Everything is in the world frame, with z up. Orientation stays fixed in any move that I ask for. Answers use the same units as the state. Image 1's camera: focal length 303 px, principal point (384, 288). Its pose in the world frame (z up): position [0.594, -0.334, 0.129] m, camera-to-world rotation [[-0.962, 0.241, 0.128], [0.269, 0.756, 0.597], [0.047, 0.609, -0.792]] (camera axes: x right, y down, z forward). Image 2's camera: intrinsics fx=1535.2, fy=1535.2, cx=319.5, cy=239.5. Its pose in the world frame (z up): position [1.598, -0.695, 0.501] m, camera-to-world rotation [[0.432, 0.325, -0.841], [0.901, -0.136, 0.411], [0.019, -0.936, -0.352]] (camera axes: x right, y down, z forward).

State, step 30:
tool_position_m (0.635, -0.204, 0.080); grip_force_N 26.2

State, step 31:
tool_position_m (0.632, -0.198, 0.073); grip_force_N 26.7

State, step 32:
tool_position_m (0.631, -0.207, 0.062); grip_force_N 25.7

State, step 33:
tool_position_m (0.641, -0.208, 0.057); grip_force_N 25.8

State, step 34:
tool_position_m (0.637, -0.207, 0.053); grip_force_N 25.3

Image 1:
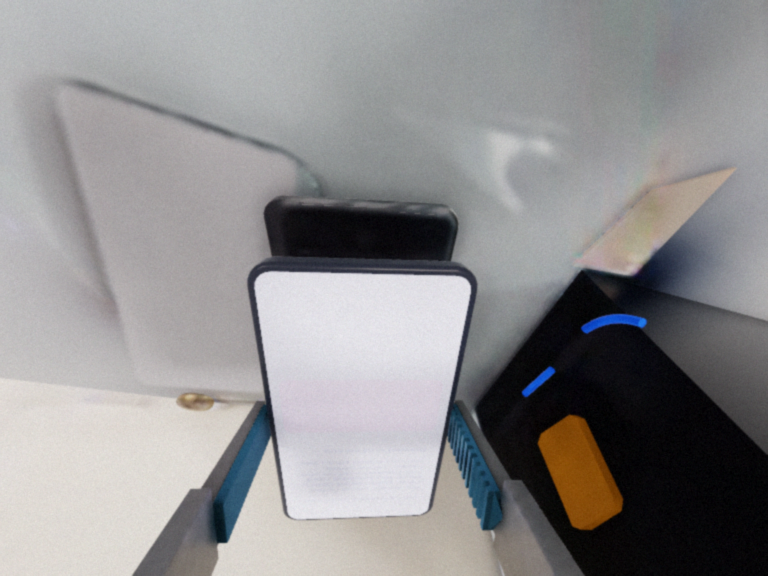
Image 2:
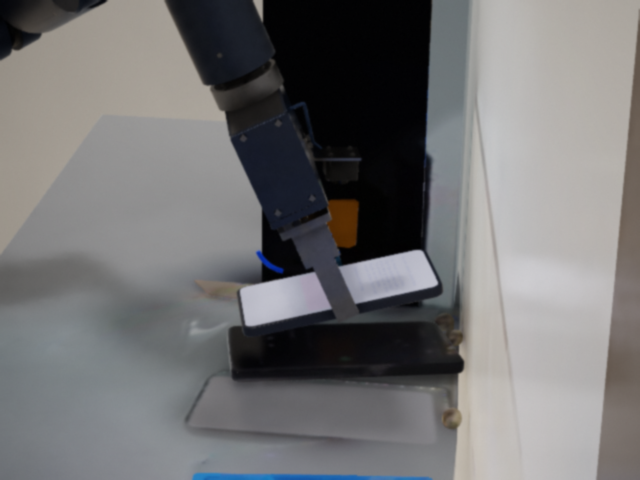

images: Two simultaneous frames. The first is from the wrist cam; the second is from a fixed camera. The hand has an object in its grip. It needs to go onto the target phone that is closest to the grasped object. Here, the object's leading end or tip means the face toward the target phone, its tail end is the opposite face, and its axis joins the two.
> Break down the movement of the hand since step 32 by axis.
(0.006, 0.000, -0.009)
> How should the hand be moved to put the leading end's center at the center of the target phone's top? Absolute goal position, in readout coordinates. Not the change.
(0.638, -0.203, 0.013)
